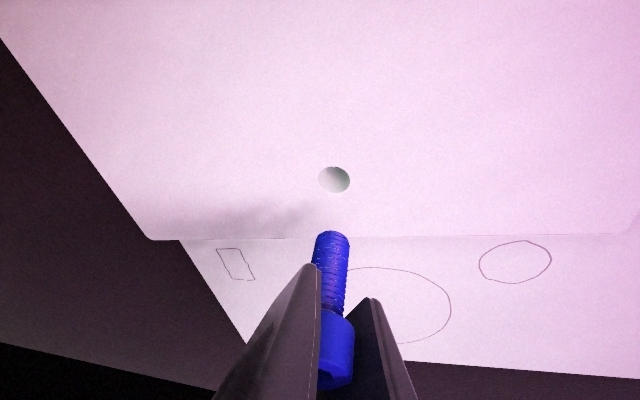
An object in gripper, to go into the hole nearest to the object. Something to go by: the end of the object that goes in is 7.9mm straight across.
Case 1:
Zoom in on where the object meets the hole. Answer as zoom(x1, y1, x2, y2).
zoom(210, 120, 420, 330)
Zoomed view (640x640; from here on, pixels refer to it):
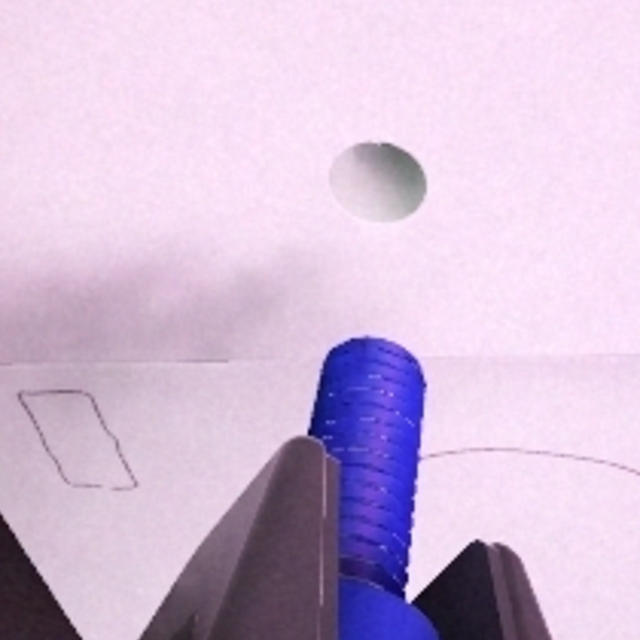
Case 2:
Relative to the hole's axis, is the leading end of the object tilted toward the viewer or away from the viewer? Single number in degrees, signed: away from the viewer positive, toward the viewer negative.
-1
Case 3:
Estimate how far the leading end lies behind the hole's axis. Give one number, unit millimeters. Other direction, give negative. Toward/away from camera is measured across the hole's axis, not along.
2.8
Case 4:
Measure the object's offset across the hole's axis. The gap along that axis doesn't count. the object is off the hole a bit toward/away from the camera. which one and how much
away, 2.8 mm
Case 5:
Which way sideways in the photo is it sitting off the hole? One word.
right
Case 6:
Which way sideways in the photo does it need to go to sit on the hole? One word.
left
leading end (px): (374, 374)
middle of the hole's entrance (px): (377, 184)
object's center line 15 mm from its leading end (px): (345, 553)
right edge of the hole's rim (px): (425, 193)
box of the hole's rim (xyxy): [329, 143, 425, 223]
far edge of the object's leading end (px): (367, 408)
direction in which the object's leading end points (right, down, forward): [0.15, -0.63, 0.77]
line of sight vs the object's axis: 48 deg
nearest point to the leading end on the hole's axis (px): (344, 341)
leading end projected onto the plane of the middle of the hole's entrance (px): (400, 214)
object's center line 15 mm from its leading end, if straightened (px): (344, 550)
